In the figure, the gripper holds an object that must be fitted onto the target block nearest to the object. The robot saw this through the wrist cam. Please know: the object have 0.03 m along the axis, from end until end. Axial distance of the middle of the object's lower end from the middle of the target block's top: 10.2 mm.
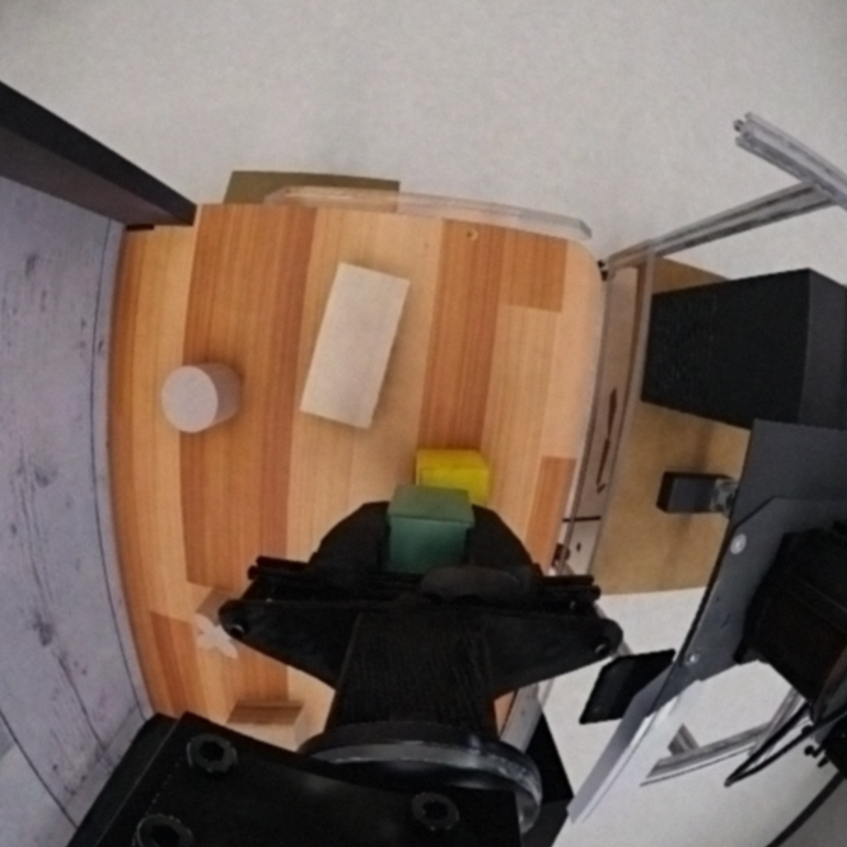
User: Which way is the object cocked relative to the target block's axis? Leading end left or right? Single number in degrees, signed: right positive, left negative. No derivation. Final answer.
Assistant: 5
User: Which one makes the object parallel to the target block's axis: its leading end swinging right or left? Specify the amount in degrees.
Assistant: Left, 5 degrees
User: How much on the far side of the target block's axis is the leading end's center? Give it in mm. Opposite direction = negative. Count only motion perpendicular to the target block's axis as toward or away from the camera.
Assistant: 1
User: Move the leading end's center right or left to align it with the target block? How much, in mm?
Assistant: Right, 11 mm
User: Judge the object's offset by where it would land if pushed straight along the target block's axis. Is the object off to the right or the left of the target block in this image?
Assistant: The left
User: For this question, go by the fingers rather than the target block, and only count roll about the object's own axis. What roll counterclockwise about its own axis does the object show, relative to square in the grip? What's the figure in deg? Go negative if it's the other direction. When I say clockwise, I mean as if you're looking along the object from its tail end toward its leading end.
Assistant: -3
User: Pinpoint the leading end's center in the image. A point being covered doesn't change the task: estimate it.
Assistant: (428, 519)
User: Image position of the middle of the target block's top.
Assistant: (453, 500)
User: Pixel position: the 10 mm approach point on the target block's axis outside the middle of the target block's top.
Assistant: (456, 509)
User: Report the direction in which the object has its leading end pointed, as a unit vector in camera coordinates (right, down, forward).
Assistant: [0.07, -0.14, 0.99]
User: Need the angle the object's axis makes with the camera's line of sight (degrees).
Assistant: 24 degrees
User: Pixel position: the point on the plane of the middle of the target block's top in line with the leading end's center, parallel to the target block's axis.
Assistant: (427, 509)
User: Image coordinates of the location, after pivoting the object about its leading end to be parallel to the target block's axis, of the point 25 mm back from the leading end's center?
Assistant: (432, 547)
